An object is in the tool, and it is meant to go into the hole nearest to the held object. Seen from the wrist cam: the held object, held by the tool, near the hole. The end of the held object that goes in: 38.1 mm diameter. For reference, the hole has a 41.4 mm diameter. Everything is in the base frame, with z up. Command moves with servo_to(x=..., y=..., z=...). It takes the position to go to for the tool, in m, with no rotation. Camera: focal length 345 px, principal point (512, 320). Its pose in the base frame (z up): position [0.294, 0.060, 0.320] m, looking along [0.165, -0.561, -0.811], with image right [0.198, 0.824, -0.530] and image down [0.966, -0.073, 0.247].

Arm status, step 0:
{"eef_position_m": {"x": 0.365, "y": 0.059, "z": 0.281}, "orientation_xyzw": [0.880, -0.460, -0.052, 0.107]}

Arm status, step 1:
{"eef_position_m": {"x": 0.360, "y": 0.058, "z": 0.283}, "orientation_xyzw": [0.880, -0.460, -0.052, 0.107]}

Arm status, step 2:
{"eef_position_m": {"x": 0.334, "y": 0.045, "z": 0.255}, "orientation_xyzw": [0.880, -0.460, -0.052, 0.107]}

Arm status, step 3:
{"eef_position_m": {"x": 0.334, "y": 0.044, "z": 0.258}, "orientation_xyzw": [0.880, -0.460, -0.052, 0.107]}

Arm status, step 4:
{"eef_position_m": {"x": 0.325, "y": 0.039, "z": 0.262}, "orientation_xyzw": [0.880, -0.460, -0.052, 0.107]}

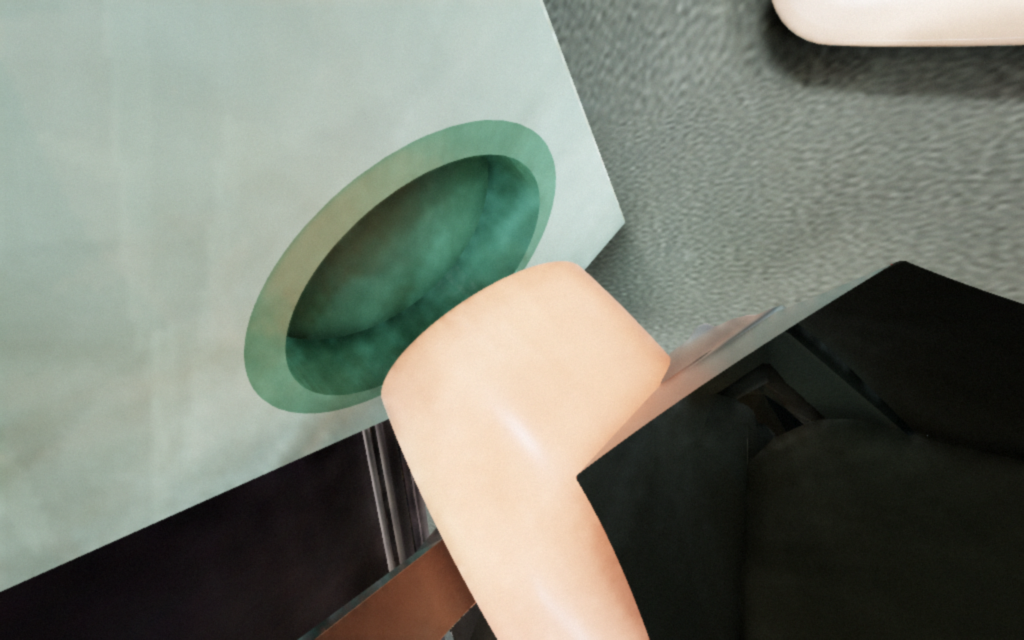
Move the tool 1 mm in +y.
servo_to(x=0.325, y=0.040, z=0.262)
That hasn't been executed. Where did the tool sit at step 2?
{"x": 0.334, "y": 0.045, "z": 0.255}
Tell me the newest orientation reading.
[0.880, -0.460, -0.052, 0.107]
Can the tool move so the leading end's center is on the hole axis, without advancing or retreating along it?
servo_to(x=0.322, y=0.042, z=0.268)
